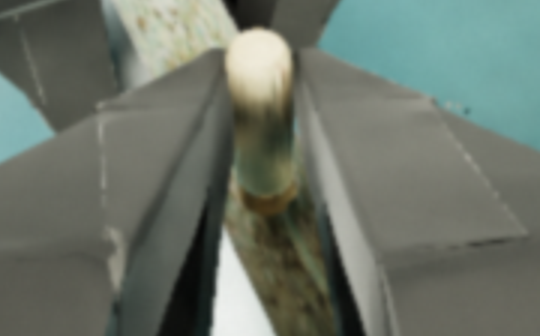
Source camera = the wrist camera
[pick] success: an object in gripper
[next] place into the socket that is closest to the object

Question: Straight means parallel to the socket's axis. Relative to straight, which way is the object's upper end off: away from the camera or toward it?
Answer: Its upper end is off away from the camera.

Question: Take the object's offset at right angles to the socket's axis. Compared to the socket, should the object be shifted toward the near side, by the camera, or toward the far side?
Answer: Toward the far side, 2 mm.

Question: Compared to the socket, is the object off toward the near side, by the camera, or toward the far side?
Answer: Toward the near side, 2 mm.

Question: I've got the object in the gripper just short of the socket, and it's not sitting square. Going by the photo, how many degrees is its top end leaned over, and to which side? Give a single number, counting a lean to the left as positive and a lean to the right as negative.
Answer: 4°

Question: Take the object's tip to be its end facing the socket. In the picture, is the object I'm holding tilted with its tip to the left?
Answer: No
